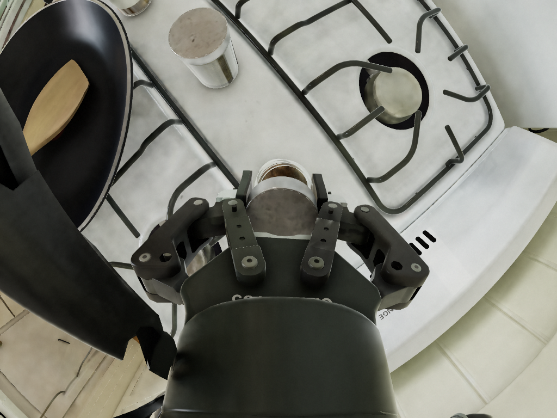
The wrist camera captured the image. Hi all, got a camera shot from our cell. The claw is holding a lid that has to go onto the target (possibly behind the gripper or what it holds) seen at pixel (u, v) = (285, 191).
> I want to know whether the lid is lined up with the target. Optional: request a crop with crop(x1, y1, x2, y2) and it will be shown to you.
crop(210, 130, 350, 270)
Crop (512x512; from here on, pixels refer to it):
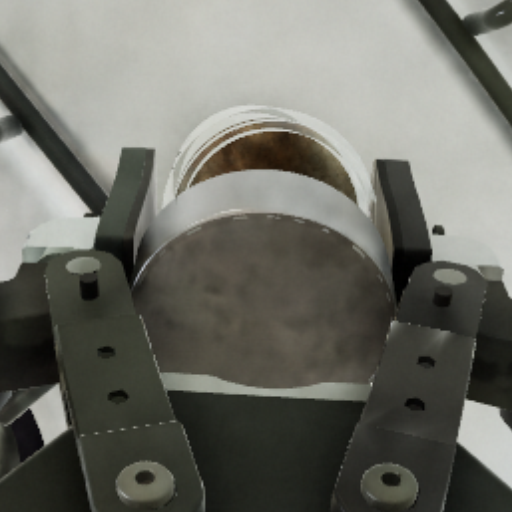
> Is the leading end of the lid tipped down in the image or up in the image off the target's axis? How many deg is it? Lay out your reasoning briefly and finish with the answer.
Leading end at (262,281)
10 mm back along its center line: (261,315)
If it were straight, that would be at (265,293)
The difference has a component of 23.3 px down in the image
At about 5.93 px/mm, that's 23.3 / 5.93 = 3.9 mm
Its rear end leans asin(3.9 / 10) = 23° that way, so its leading end points up in the image
Answer: 23 degrees up
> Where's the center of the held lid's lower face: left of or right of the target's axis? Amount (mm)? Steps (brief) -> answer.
Leading end at (262,281), target at (275,226)
Gap along the axis ≈ 11.4 mm
Pushed straight on, it lands at (258,269)
Its miss has a component of 17.6 px left
Scale that way ≈ 5.38 px/mm
Offset = 17.6 / 5.38 = 3.3 mm
Answer: 3.3 mm left
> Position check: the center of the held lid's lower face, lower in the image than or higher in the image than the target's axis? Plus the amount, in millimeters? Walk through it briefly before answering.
Leading end at (262,281), target at (275,226)
Gap along the axis ≈ 11.4 mm
Pushed straight on, it lands at (258,269)
Its miss has a component of 43.5 px down in the image
Scale that way ≈ 5.33 px/mm
Offset = 43.5 / 5.33 = 8.2 mm
Answer: 8.2 mm lower
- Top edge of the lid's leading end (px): (261,167)
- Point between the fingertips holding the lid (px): (262,189)
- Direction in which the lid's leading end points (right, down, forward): [0.02, -0.57, 0.82]
